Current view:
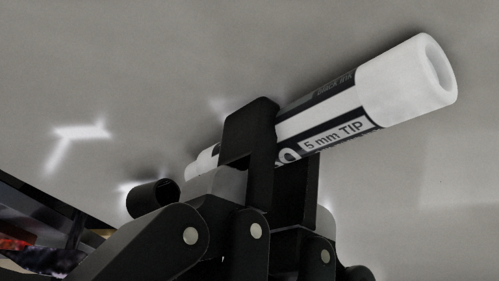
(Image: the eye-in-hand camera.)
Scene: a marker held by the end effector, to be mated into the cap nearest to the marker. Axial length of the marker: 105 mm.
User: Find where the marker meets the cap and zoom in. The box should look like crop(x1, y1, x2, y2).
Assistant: crop(120, 140, 220, 240)
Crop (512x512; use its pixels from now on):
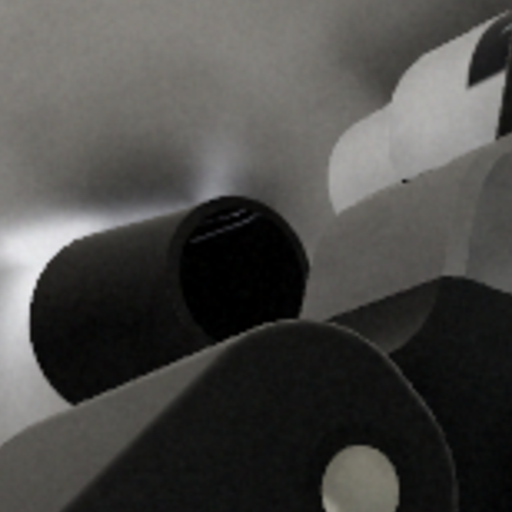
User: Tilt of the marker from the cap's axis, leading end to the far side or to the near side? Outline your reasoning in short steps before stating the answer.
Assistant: Leading end at (389, 187)
10 mm back along its center line: (458, 156)
If it were straight, that would be at (465, 157)
The difference has a component of 5.7 px to the near side
At about 9.3 px/mm, that's 5.7 / 9.3 = 0.6 mm
Its back end leans asin(0.6 / 10) = 3° that way, so its leading end points to the far side
=> Far side
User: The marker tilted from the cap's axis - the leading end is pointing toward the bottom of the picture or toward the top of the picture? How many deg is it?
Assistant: Down, 2 degrees
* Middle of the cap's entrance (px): (243, 278)
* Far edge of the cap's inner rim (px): (298, 257)
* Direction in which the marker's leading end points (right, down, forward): [-0.65, 0.31, 0.70]
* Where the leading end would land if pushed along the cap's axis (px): (232, 247)
